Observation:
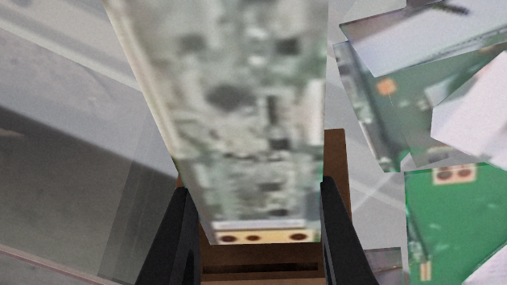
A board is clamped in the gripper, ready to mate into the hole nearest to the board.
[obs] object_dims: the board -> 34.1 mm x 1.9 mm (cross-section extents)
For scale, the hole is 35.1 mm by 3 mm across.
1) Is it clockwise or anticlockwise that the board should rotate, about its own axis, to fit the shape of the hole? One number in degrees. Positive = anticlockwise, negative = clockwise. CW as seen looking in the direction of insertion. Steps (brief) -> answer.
Across its leading end, its midline runs from (210, 242) to (320, 239)
Matched to the hole, that would run from (210, 241) to (320, 240)
So it's rolled about 1° anticlockwise
So: -1

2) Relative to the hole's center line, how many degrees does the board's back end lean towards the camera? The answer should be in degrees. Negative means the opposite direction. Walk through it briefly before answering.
If it were straight, the board would be seen about 39° from end-on
It's seen about 22° from end-on
Its back end leans 39 - 22 = 17° nearer to the camera, so its leading end points further from the camera
So: 17

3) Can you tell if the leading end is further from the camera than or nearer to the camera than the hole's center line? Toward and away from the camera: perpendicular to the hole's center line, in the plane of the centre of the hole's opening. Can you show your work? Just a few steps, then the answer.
Leading end at (265, 240), hole at (259, 268)
Gap along the axis ≈ 2.5 mm
Pushed straight in, it lands at (266, 245)
Its miss has a component of 20.7 px further from the camera
Scale that way ≈ 2.61 px/mm
Offset = 20.7 / 2.61 = 7.9 mm
So: further

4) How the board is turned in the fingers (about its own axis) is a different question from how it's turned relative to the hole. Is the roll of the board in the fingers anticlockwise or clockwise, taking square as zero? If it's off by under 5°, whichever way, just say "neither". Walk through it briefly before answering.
Across its leading end, its midline runs from (210, 242) to (320, 239)
Square in the fingers, that would run from (210, 243) to (320, 237)
So it's rolled about 2° clockwise
So: neither

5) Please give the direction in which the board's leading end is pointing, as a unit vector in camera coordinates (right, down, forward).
[0.08, 0.47, 0.88]
